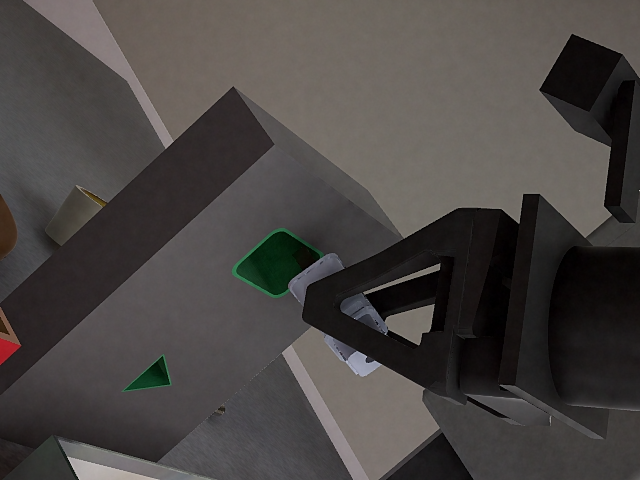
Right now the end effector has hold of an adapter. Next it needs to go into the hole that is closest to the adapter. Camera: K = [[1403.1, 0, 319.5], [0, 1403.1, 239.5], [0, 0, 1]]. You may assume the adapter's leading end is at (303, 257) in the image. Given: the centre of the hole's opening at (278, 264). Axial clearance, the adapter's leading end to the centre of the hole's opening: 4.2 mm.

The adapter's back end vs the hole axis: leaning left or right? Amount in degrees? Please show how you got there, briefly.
Leading end at (303, 257)
10 mm back along its center line: (315, 274)
If it were straight, that would be at (315, 274)
The difference has a component of 0.1 px right
At about 2.52 px/mm, that's 0.1 / 2.52 = 0.0 mm
Its back end leans asin(0.0 / 10) = 0° that way
So: 0°
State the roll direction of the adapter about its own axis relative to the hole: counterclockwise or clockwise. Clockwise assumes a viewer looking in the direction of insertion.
clockwise
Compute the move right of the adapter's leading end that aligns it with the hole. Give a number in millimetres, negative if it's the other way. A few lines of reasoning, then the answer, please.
Leading end at (303, 257), hole at (278, 264)
Gap along the axis ≈ 4.2 mm
Pushed straight in, it lands at (298, 249)
Its miss has a component of 24.3 px right
Scale that way ≈ 2.48 px/mm
Offset = 24.3 / 2.48 = 9.8 mm
So: -9.8
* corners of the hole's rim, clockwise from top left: (231, 271), (279, 228), (324, 257), (278, 297)
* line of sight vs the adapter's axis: 58°
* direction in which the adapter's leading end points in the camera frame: [-0.49, -0.69, 0.54]
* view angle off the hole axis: 56°
